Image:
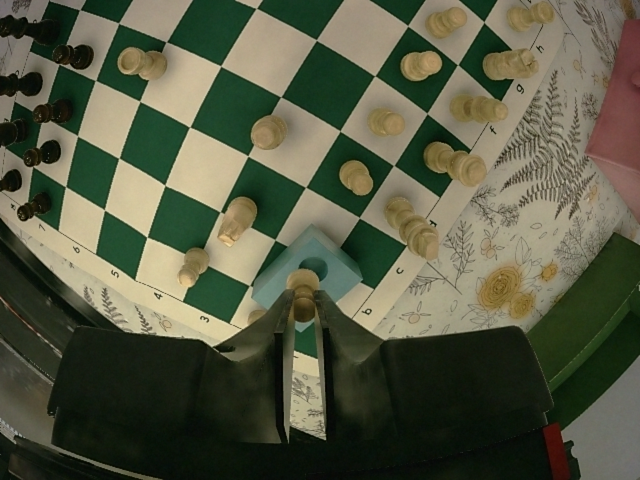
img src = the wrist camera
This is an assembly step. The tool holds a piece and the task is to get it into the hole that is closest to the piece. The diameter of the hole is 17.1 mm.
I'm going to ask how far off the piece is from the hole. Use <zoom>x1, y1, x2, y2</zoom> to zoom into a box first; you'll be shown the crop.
<zoom>250, 210, 370, 330</zoom>
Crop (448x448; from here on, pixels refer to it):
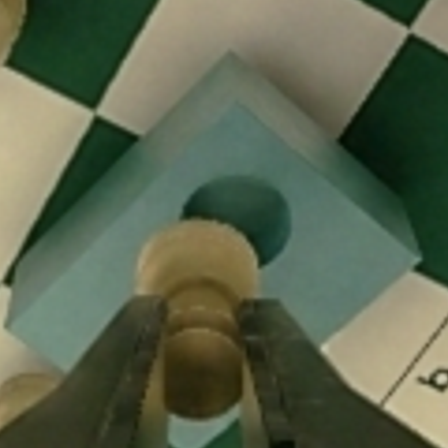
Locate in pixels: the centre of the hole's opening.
x=235, y=225
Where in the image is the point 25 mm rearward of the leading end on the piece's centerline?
x=198, y=381
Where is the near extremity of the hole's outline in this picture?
x=232, y=175
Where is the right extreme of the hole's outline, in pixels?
x=292, y=221
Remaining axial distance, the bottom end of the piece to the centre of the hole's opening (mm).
17.7 mm
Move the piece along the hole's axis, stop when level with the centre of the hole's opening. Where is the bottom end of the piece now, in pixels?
x=194, y=208
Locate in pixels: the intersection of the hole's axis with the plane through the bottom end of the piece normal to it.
x=242, y=289
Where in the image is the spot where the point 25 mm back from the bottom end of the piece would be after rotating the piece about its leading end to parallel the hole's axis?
x=202, y=383
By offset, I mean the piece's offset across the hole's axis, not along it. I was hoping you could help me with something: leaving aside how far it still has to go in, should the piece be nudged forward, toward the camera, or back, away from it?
back
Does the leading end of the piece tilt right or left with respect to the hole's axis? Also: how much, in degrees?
Right, 1 degree
